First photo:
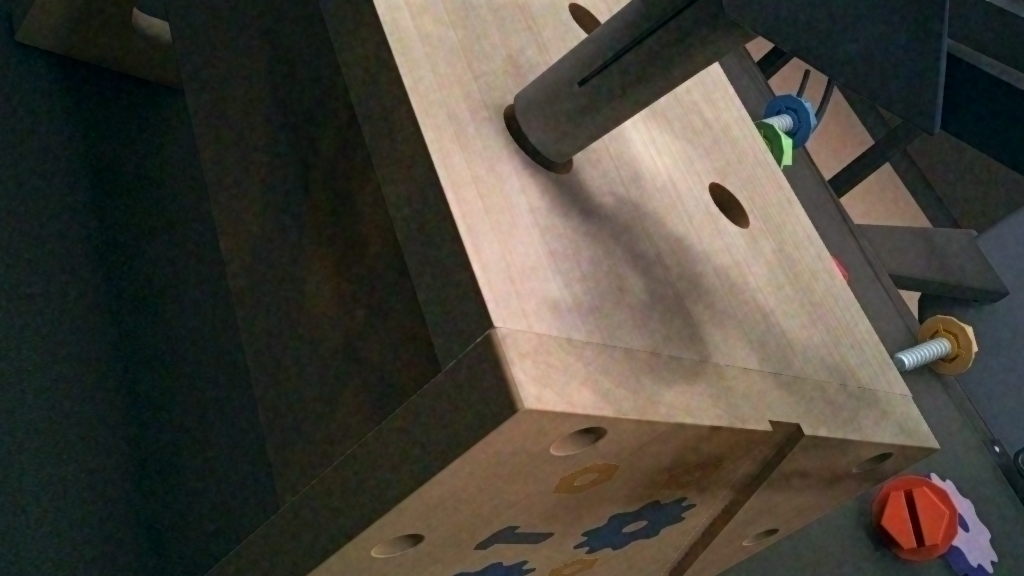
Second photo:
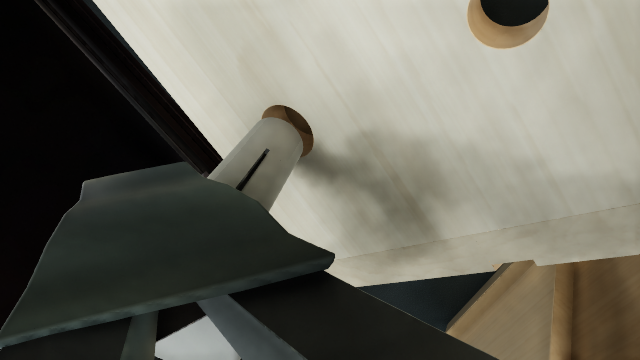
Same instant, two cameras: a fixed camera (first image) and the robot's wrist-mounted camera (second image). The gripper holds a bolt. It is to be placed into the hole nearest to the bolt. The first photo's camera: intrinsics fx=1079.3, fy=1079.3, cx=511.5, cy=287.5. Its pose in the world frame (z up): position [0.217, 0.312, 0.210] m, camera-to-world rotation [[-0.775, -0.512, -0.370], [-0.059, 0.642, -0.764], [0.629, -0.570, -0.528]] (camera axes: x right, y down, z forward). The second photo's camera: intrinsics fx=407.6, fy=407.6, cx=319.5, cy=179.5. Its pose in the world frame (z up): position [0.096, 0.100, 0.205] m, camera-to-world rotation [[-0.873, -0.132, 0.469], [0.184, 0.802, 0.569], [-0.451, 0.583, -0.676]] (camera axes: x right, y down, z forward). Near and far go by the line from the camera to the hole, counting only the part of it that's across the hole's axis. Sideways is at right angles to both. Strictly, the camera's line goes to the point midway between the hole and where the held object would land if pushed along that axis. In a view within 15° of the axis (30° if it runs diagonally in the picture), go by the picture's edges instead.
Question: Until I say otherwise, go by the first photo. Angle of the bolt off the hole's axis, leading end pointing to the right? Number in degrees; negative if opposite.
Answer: -8
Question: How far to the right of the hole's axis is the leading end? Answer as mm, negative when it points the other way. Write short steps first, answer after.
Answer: Leading end at [540, 128], hole at [539, 138]
Gap along the axis ≈ 2.4 mm
Pushed straight in, it lands at [531, 137]
Its miss has a component of 6.4 px to the left
Scale that way ≈ 5.73 px/mm
Offset = 6.4 / 5.73 = 1.1 mm
So: -1.1
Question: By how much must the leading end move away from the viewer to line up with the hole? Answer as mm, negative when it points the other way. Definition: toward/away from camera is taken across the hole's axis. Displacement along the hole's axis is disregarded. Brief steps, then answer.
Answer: The first photo: leading end at [540, 128], hole at [539, 138]
The second photo: leading end at [278, 140], hole at [286, 132]
Let g be the gap along the axis, d the offset away from the first photo's camera, and s the offset to the right in the first photo
s ≈ -1.1 mm
In the first photo it looks 1.4 mm out along the axis: 0.9 g + 0.43 d = 1.4
In the second photo it looks 3.1 mm out along the axis: 0.71 g - 0.61 d - 0.35 s = 3.1
Solving: g = 2.4 mm, d = -1.7 mm
So: 1.7
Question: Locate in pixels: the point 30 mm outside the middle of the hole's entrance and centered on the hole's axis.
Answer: [658, 18]
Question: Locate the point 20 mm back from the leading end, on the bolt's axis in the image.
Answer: [630, 61]
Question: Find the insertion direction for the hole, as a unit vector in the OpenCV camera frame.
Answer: [-0.63, 0.57, 0.53]
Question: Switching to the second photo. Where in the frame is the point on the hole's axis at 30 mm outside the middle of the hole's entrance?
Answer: [216, 202]
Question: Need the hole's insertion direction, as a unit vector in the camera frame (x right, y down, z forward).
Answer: [0.45, -0.58, 0.68]
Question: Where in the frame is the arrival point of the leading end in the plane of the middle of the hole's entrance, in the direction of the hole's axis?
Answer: [282, 135]
